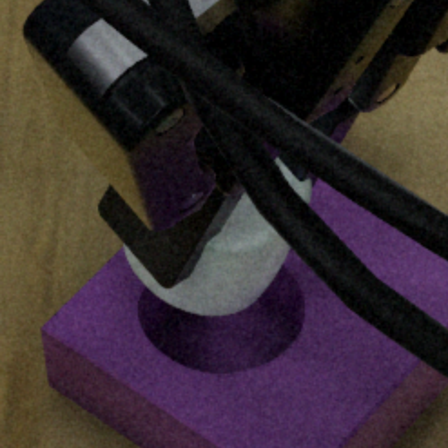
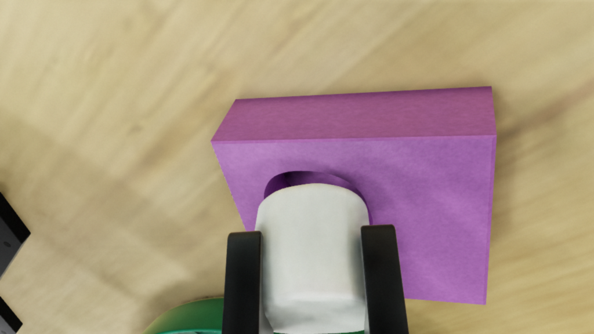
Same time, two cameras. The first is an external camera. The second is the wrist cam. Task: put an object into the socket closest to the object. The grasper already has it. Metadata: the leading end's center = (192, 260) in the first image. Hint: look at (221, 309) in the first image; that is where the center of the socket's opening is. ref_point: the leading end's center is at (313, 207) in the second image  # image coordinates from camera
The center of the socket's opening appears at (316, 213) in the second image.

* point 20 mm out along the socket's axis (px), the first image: (217, 250)
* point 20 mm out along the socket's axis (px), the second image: (299, 271)
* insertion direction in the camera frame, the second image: [0.24, -0.65, 0.72]
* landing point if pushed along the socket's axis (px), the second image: (318, 190)
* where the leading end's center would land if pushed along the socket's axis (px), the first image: (194, 279)
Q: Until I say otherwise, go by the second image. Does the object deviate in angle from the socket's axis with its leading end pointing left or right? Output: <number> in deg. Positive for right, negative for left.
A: -16
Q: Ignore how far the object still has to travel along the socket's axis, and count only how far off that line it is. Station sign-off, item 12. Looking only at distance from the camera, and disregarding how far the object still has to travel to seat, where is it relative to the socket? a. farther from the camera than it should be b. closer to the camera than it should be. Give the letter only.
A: b
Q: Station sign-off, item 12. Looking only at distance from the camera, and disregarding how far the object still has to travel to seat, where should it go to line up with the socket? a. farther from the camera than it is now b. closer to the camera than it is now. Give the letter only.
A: a
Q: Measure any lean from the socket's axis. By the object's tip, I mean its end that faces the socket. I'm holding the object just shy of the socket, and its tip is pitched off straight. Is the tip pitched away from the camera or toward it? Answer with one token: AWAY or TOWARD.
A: TOWARD
